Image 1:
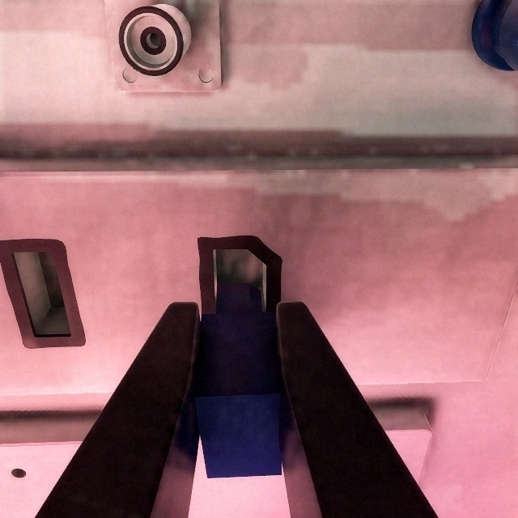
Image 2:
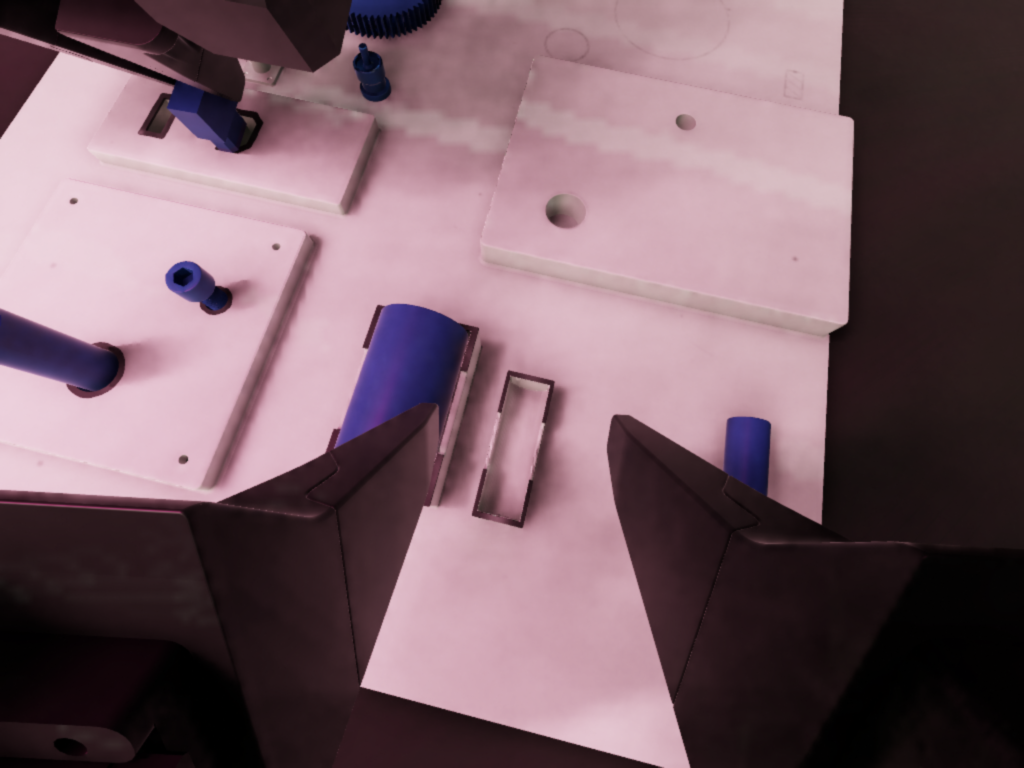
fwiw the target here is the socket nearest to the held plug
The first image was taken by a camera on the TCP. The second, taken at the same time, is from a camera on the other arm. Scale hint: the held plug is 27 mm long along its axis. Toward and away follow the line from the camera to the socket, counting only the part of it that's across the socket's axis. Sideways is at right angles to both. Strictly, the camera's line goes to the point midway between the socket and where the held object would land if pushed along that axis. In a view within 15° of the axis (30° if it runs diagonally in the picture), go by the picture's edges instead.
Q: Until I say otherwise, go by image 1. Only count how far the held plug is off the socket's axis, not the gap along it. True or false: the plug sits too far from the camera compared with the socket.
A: True
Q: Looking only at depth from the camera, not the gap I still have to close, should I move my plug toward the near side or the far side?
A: Toward the near side.
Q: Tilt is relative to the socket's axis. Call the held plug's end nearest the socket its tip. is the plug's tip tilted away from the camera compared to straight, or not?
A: no
